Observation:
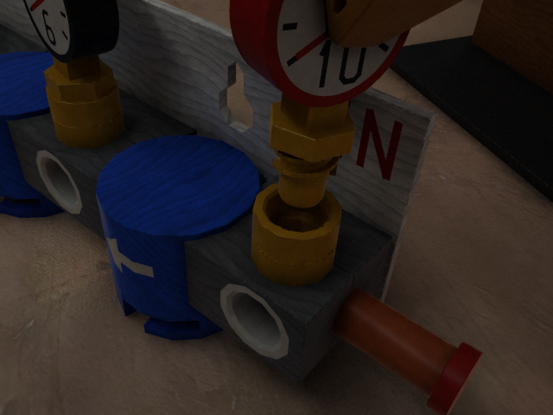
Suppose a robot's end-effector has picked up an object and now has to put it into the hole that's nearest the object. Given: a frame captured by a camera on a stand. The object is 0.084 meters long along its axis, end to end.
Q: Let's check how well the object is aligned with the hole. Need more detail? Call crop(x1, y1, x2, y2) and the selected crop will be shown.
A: crop(130, 20, 410, 300)
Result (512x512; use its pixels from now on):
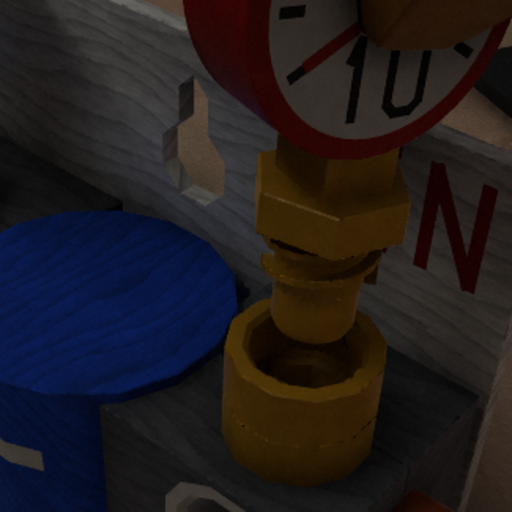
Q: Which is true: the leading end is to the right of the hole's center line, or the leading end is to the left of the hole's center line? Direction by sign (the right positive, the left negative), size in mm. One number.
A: 0.4
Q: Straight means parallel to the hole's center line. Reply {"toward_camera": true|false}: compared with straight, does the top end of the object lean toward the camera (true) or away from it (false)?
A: {"toward_camera": false}
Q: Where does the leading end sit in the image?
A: [310, 322]
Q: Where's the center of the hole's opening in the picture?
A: [306, 343]
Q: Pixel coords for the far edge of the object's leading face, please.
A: [313, 300]
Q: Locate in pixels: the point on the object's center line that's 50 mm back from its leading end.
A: [351, 50]
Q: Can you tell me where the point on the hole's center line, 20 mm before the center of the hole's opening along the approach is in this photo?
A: [315, 254]
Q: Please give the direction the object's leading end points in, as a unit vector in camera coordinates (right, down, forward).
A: [-0.10, 0.80, 0.59]
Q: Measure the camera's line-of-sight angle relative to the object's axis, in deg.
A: 55 deg
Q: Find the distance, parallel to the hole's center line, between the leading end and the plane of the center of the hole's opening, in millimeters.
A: 4.7 mm
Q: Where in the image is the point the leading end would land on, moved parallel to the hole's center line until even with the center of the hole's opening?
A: [308, 342]
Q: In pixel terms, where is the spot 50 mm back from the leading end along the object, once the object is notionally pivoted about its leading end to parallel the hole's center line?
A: [338, 60]
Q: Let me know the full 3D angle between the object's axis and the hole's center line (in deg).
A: 5 deg
